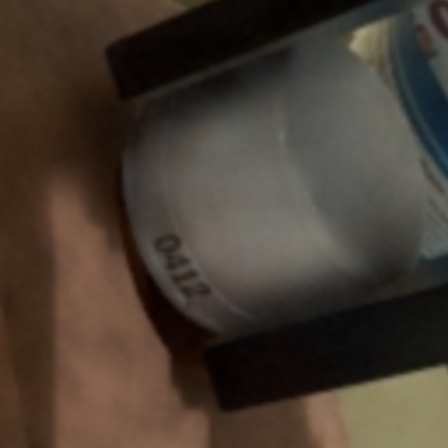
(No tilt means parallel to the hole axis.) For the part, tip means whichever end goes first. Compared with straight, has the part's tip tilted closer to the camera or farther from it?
Farther from the camera.

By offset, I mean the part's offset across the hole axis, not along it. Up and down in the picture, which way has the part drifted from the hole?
Up

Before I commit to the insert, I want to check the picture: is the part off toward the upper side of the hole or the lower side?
It's off toward the upper side in the picture.
